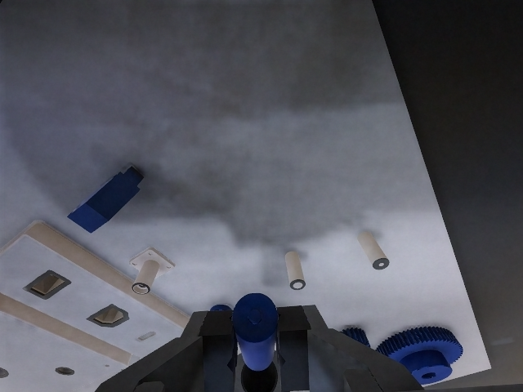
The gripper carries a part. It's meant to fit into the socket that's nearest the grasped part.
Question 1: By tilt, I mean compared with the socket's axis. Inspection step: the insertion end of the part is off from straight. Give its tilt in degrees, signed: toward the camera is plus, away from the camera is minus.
-14°
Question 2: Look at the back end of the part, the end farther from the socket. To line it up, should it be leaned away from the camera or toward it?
Away
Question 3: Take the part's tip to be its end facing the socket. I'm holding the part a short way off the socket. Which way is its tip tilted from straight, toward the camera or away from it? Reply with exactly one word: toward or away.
away
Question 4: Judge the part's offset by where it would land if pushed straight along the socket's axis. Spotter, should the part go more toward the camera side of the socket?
Yes
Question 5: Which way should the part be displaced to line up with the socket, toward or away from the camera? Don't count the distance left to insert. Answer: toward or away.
toward
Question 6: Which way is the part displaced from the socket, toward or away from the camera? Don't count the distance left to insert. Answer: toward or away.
away
